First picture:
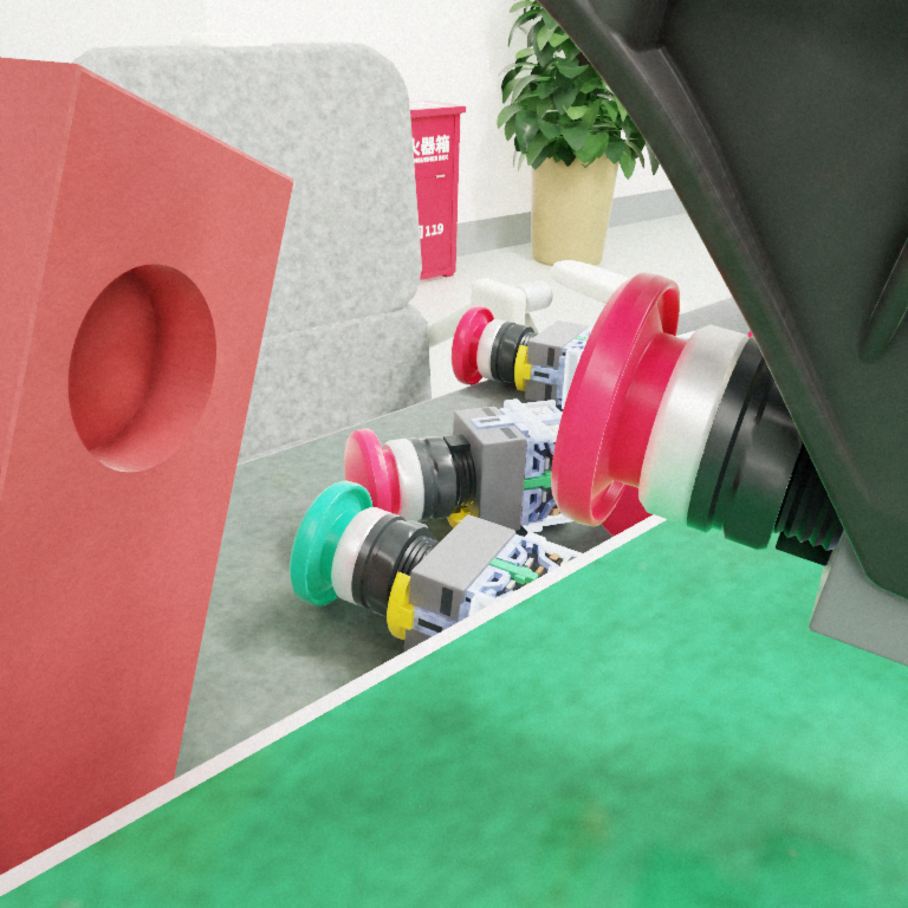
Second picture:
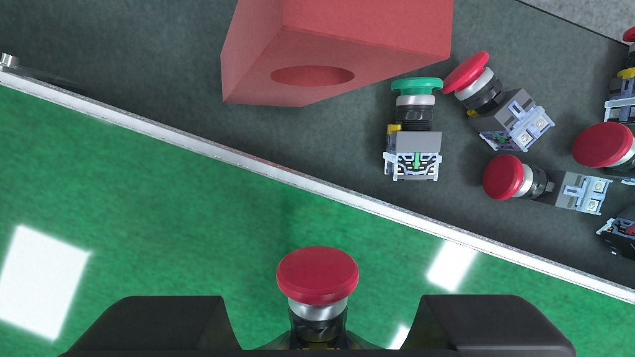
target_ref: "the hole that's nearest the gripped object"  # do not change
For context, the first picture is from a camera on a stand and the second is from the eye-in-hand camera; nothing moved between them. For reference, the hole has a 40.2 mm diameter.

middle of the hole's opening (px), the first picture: (149, 369)
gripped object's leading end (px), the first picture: (587, 391)
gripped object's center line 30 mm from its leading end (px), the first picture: (783, 452)
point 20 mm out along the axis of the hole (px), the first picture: (233, 389)
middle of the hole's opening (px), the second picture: (312, 77)
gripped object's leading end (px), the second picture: (317, 261)
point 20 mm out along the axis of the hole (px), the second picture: (312, 120)
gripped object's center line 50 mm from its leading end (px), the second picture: (318, 346)
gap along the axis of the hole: 86.6 mm
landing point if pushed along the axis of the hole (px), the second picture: (316, 70)
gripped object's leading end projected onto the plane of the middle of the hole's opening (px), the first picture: (148, 303)

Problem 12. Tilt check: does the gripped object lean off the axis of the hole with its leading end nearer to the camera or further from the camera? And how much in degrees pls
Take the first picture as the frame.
nearer, 3.1°

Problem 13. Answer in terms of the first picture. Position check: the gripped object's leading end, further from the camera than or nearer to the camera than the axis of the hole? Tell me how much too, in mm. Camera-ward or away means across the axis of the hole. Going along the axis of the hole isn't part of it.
nearer, 3.7 mm

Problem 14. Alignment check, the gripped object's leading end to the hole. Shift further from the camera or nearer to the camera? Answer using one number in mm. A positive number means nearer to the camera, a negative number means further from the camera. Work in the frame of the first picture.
-3.7

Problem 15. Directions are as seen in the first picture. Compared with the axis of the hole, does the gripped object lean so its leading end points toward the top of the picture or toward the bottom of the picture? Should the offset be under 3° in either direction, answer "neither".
up

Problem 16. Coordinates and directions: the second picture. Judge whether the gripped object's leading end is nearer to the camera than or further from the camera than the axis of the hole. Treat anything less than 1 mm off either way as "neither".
nearer

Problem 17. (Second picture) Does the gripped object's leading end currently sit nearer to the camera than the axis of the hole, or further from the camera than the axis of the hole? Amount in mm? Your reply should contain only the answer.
nearer, 12.7 mm

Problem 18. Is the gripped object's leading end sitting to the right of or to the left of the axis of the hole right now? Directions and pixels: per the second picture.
right

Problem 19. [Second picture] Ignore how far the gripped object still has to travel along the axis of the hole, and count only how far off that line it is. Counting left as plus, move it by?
1.9 mm

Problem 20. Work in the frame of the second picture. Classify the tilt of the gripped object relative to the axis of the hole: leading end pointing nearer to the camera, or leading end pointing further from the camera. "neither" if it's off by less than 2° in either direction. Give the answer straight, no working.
nearer

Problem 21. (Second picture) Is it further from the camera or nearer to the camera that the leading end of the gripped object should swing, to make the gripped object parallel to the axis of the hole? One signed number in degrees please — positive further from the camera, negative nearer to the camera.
6.5
